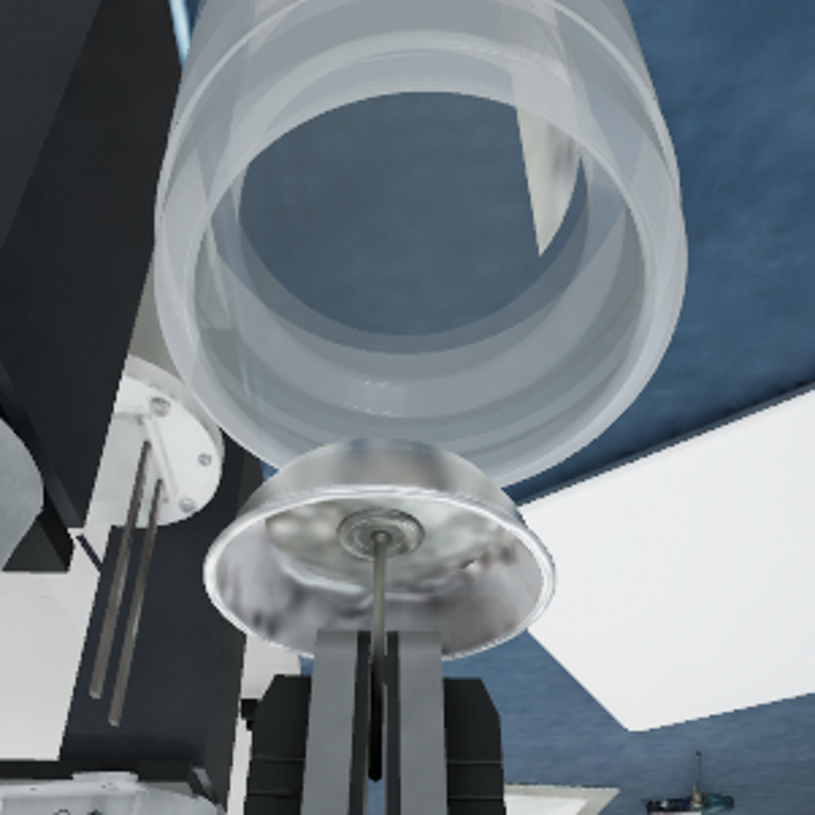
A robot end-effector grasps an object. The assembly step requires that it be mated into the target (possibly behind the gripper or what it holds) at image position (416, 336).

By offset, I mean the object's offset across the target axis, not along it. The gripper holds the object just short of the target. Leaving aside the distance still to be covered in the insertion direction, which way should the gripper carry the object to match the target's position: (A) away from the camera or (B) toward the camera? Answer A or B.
B

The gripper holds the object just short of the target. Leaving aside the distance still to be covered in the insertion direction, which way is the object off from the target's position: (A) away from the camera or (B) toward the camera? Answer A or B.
A

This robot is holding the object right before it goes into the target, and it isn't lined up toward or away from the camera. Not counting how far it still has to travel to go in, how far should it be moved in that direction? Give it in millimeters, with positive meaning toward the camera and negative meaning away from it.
+25.2 mm

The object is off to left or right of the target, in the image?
Left

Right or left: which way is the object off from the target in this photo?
It's off to the left.

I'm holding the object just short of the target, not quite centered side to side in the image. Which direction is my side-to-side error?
Leftward.

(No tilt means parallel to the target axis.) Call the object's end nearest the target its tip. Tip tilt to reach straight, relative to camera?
4.0° away from the camera.
